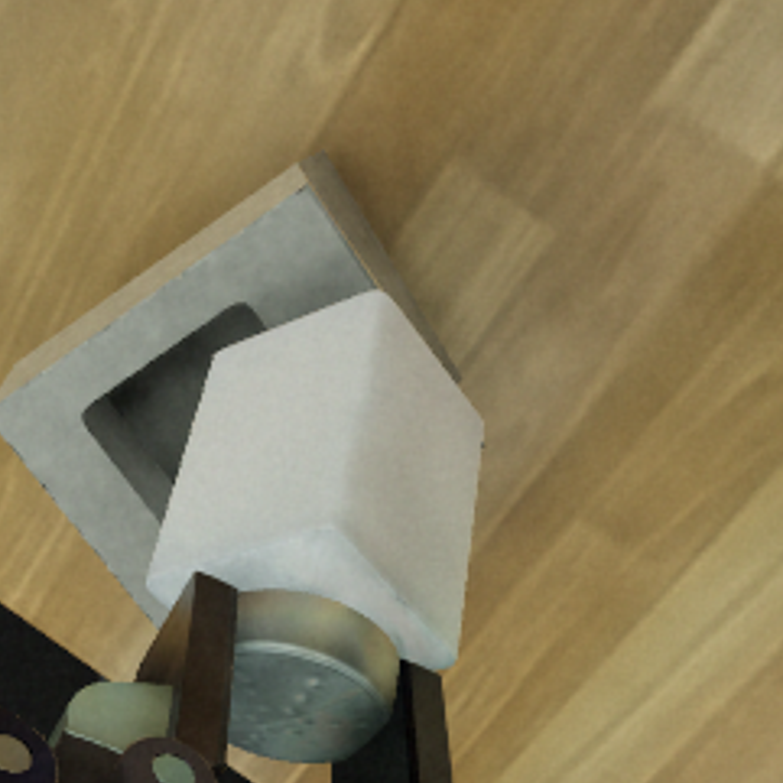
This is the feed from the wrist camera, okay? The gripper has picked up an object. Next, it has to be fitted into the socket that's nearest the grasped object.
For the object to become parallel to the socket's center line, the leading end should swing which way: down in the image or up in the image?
Down
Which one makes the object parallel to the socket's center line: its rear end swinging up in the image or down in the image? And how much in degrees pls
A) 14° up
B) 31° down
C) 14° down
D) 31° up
D
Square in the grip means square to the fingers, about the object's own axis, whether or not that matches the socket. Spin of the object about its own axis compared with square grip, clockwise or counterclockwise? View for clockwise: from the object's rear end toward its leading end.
Clockwise
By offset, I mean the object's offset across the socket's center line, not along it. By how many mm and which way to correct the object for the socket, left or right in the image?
23 mm left
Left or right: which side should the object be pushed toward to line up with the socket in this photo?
left
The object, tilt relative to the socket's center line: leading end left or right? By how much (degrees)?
12° right
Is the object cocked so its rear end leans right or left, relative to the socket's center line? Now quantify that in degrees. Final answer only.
12° left
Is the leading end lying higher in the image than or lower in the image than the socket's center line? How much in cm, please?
1.4 cm higher
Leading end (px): (350, 386)
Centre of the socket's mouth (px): (220, 438)
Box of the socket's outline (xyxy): [75, 295, 362, 572]
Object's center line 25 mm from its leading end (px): (327, 495)
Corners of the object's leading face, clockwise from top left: (209, 349), (383, 279), (490, 423), (322, 477)
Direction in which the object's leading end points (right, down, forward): [0.18, -0.75, 0.63]
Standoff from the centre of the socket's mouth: 1.5 cm
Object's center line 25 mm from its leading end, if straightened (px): (364, 426)
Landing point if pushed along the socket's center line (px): (343, 365)
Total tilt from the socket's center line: 33°
